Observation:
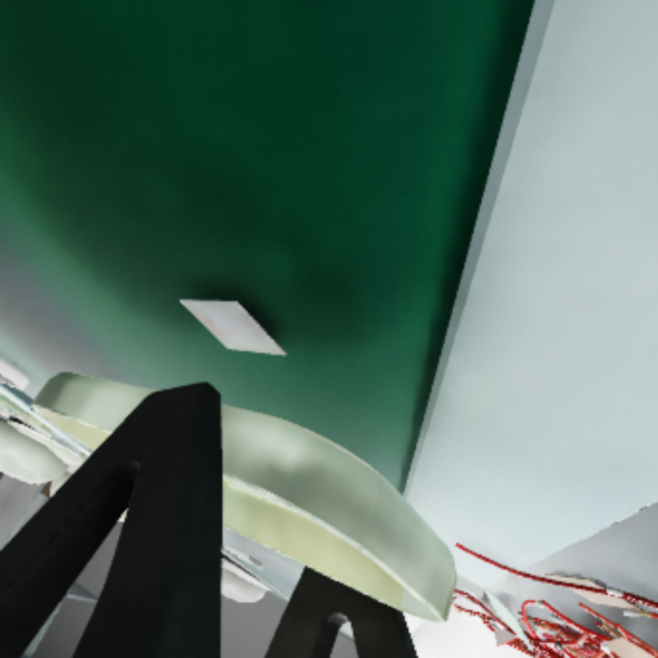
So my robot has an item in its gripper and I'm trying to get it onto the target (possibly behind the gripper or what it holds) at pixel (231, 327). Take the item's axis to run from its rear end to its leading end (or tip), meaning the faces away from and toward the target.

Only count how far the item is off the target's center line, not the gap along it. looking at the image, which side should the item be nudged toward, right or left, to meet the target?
left

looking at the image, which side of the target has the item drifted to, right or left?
right

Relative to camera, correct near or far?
Far

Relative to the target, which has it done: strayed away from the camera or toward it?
toward
